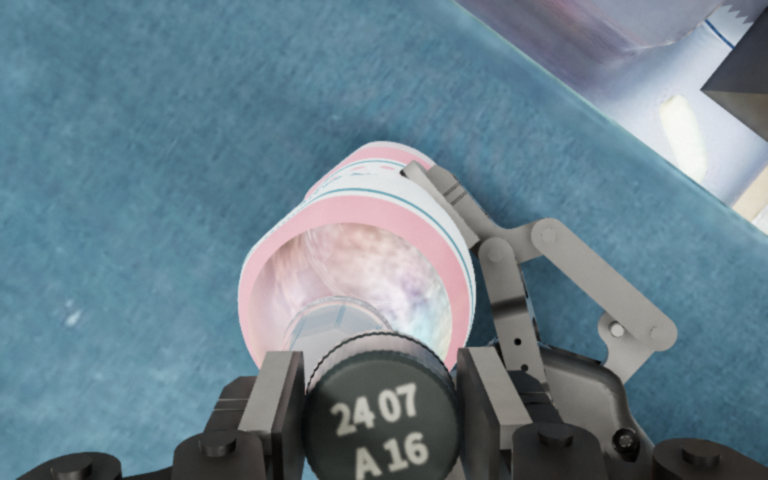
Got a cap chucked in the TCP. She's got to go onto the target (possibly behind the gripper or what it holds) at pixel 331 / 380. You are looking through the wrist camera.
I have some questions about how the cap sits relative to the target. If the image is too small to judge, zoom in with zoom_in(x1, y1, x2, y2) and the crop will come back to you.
zoom_in(190, 110, 560, 480)
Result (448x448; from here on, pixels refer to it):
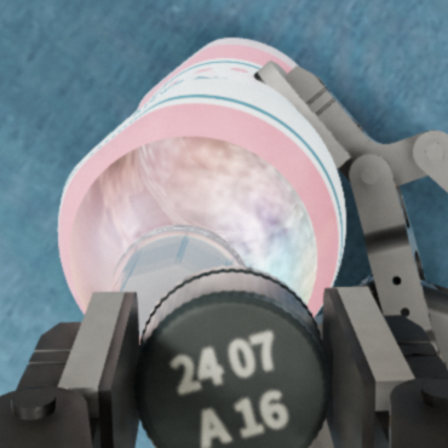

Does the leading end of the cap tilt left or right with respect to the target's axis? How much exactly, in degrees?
3 deg left

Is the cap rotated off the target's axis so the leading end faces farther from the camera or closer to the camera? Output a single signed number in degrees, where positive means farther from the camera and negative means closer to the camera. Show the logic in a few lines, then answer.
Leading end at (230, 355)
10 mm back along its center line: (232, 373)
If it were straight, that would be at (227, 381)
The difference has a component of 8.3 px closer to the camera
At about 5.81 px/mm, that's 8.3 / 5.81 = 1.4 mm
Its back end leans asin(1.4 / 10) = 8° that way, so its leading end points farther from the camera
Answer: 8

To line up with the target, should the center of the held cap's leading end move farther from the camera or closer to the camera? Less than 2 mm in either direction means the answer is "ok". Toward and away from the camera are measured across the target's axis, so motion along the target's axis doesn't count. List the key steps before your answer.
Leading end at (230, 355), target at (171, 327)
Gap along the axis ≈ 4.6 mm
Pushed straight on, it lands at (232, 344)
Its miss has a component of 3.6 px farther from the camera
Scale that way ≈ 5.35 px/mm
Offset = 3.6 / 5.35 = 0.7 mm
Answer: ok

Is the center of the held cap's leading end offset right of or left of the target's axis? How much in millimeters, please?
11.0 mm right
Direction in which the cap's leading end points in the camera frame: [-0.02, -0.08, 1.00]
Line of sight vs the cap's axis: 17 deg
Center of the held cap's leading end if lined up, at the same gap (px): (168, 337)
